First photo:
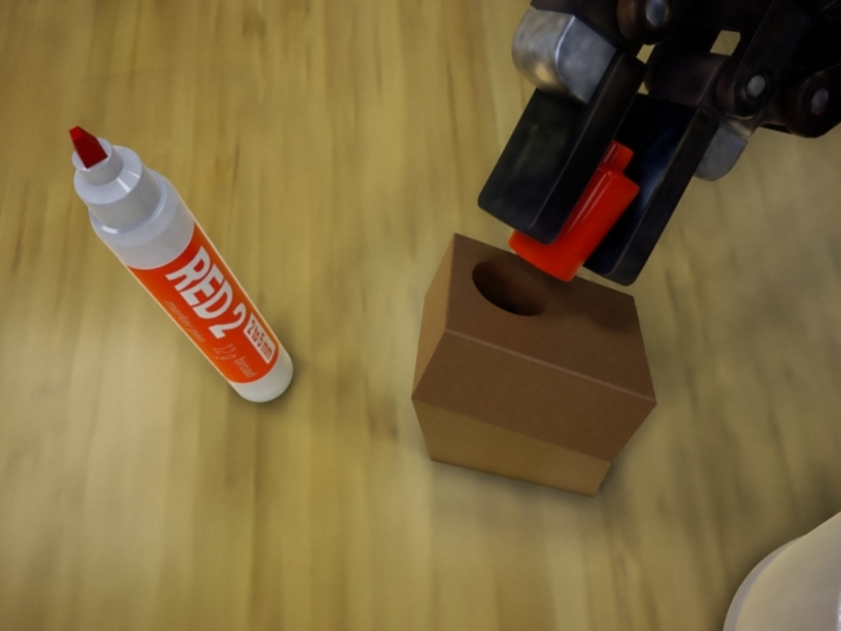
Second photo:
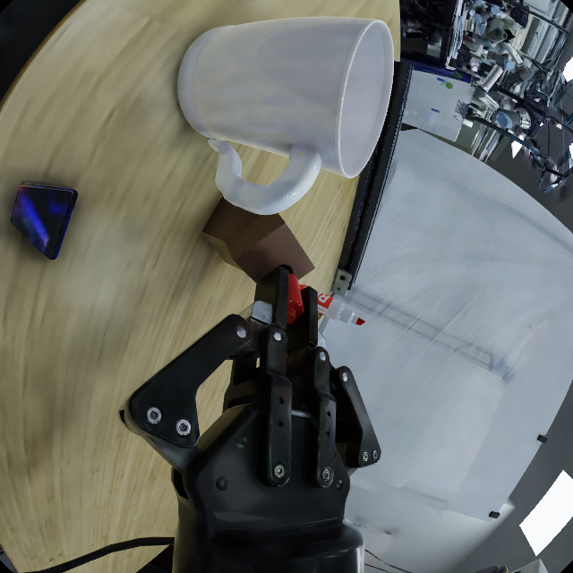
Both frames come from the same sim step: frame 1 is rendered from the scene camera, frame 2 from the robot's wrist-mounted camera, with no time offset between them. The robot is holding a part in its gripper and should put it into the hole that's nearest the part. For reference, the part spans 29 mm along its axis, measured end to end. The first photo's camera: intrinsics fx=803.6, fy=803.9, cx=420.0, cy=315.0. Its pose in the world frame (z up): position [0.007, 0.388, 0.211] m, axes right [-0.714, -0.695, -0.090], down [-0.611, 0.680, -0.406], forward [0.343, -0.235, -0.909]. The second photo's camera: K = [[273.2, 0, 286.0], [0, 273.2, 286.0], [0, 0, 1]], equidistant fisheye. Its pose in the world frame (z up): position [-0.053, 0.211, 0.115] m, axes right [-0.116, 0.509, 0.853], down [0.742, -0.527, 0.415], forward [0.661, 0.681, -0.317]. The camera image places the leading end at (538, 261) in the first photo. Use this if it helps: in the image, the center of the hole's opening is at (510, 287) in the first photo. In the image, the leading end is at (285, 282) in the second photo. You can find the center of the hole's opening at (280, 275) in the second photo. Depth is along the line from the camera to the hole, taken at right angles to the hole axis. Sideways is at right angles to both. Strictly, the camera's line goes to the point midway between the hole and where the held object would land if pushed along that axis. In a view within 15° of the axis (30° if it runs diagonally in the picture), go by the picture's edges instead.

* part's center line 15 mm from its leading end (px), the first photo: (577, 199)
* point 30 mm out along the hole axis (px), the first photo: (572, 171)
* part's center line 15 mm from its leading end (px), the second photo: (286, 300)
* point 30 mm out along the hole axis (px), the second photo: (300, 309)
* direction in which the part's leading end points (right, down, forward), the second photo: [-0.04, -0.70, 0.71]
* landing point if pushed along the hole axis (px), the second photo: (280, 272)
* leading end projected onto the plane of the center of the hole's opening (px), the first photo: (520, 294)

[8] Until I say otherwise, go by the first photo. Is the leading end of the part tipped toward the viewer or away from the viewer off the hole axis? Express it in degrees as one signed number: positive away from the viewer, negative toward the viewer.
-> -20

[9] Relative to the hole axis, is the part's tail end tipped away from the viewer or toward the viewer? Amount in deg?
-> 20° away

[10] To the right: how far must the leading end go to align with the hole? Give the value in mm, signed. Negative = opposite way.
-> -2.6

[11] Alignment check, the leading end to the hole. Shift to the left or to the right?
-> left

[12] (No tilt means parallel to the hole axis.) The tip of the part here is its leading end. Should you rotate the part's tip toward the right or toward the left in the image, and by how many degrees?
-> Toward the right, 4°

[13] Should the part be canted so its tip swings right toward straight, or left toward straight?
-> Right
